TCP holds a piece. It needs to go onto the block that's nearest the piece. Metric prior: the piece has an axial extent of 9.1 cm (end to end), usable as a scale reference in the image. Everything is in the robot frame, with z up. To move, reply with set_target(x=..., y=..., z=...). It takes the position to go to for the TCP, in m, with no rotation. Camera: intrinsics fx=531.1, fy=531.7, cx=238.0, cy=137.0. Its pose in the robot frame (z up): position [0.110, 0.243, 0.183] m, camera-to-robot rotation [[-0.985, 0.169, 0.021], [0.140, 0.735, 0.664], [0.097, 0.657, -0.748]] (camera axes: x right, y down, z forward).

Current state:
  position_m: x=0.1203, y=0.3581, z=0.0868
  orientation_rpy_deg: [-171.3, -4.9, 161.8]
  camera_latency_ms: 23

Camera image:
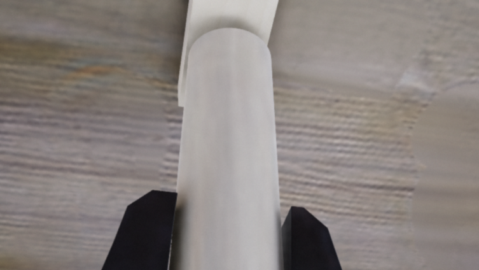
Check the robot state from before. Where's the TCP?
x=0.1203, y=0.3581, z=0.0868
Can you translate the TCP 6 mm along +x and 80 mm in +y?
set_target(x=0.1263, y=0.4381, z=0.0868)
